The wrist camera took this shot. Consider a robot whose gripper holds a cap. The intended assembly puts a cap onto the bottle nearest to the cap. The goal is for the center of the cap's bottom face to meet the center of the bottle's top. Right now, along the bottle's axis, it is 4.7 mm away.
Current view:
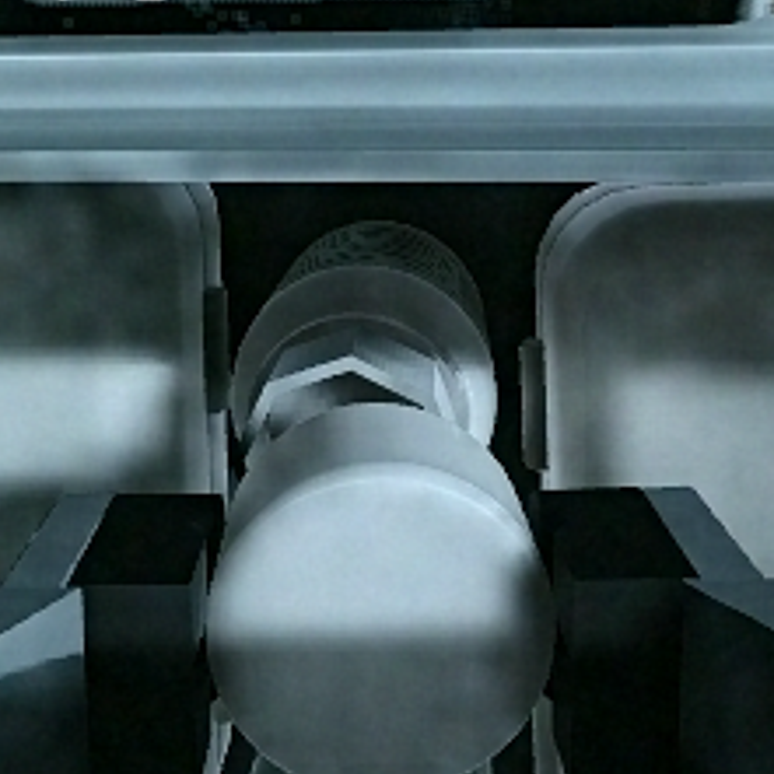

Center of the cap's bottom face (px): [375, 546]
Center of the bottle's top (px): [346, 470]
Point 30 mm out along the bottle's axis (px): [302, 668]
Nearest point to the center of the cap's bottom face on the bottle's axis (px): [341, 492]
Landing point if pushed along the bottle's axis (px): [378, 521]
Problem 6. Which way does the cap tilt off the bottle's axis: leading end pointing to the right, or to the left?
Left
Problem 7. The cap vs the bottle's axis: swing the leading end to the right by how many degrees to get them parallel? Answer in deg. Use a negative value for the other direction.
6
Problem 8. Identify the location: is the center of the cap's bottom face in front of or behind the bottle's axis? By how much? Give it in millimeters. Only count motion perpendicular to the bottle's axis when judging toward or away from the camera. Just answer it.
Behind, 4.8 mm
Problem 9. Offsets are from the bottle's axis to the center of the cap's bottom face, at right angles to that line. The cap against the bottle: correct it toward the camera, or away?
toward the camera
